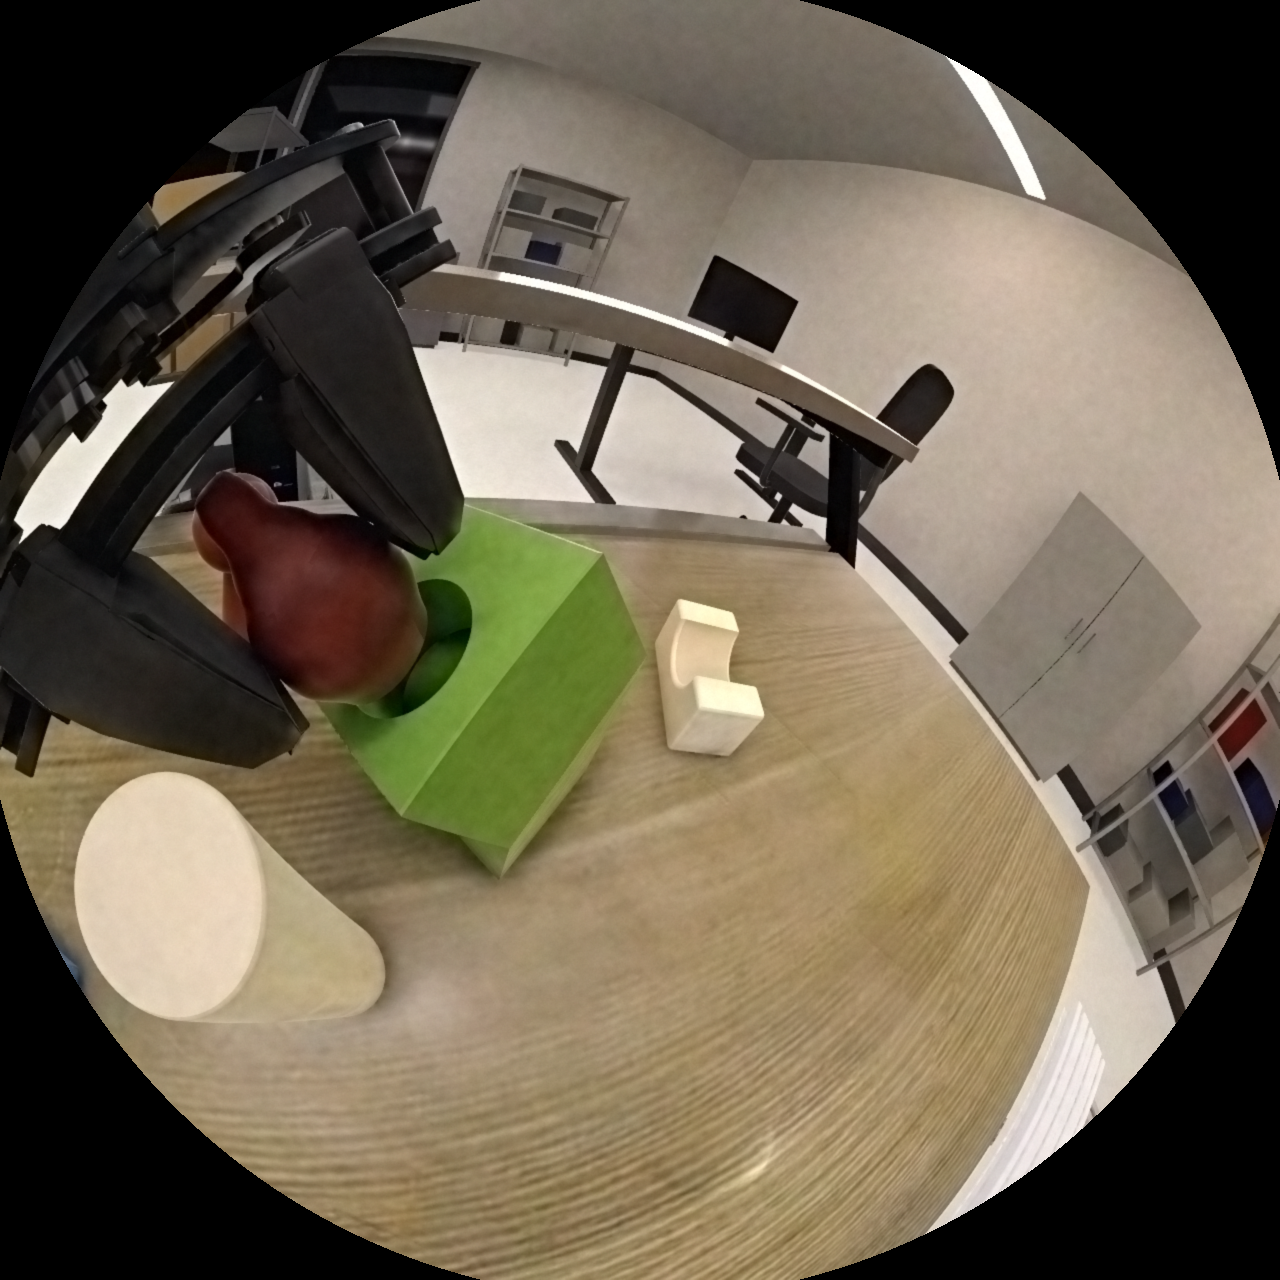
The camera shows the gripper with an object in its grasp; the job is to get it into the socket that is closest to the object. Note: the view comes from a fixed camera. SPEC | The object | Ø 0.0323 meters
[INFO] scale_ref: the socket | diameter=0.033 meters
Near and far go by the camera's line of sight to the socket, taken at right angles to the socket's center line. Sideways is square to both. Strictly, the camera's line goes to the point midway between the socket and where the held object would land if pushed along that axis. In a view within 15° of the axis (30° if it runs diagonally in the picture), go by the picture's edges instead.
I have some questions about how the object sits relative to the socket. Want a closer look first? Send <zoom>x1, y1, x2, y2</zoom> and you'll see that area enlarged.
<zoom>160, 440, 540, 820</zoom>
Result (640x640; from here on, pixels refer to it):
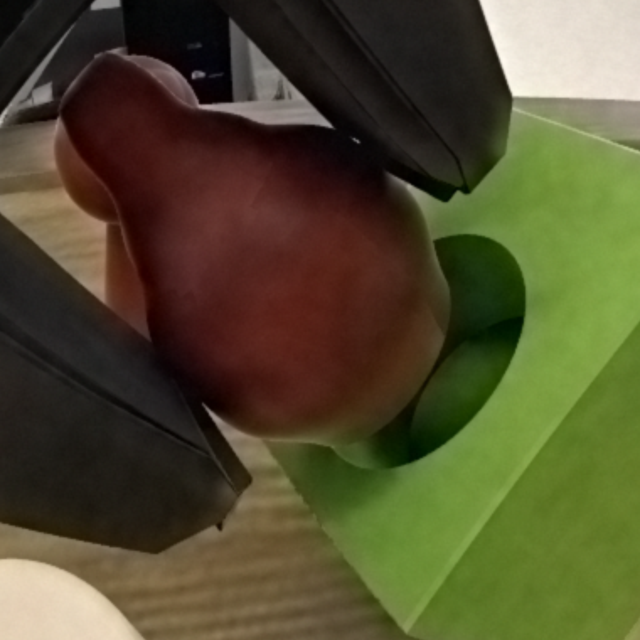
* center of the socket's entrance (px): x=412, y=343
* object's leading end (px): x=366, y=347
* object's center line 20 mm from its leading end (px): x=249, y=246
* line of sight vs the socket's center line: 52 deg
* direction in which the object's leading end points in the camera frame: [0.24, 0.51, 0.83]
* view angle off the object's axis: 55 deg
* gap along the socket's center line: 5.4 mm
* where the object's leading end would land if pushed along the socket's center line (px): x=393, y=369
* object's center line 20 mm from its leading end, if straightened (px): x=250, y=245
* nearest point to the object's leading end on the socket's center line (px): x=386, y=319
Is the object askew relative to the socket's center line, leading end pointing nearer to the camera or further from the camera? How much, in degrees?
nearer, 1 deg
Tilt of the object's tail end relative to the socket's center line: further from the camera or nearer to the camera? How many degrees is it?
further, 1 deg
